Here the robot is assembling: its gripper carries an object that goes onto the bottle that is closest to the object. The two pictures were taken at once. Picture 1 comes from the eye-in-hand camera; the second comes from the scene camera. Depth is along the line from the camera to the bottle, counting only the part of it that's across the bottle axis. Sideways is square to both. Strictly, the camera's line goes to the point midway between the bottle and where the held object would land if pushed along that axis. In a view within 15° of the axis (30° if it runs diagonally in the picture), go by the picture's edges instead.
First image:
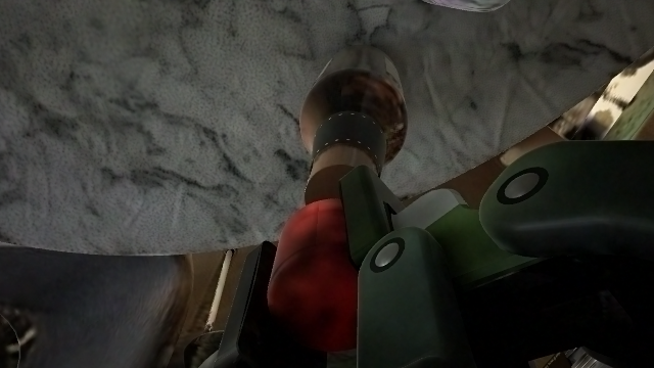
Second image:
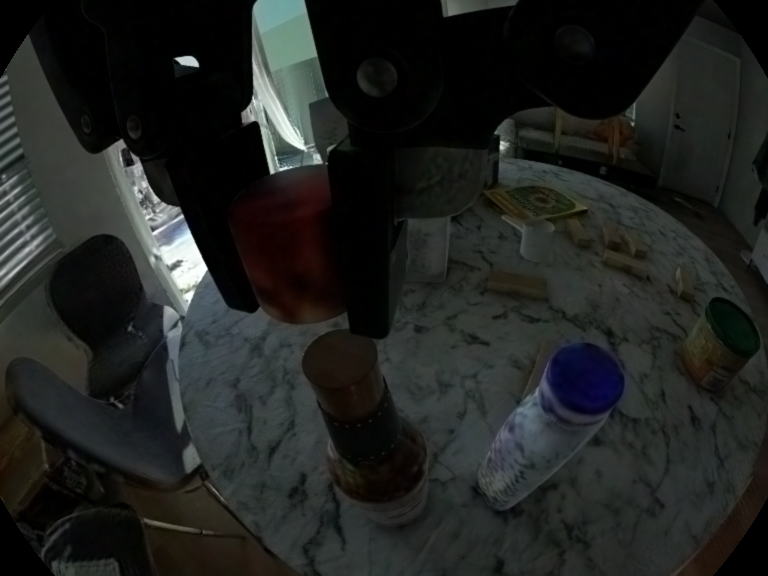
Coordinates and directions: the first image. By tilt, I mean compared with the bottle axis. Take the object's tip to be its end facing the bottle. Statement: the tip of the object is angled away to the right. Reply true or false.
false
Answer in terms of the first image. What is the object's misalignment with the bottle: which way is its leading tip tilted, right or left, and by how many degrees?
Left, 7 degrees
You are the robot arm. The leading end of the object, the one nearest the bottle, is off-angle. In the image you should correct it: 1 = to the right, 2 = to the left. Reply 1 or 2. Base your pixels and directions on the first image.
1
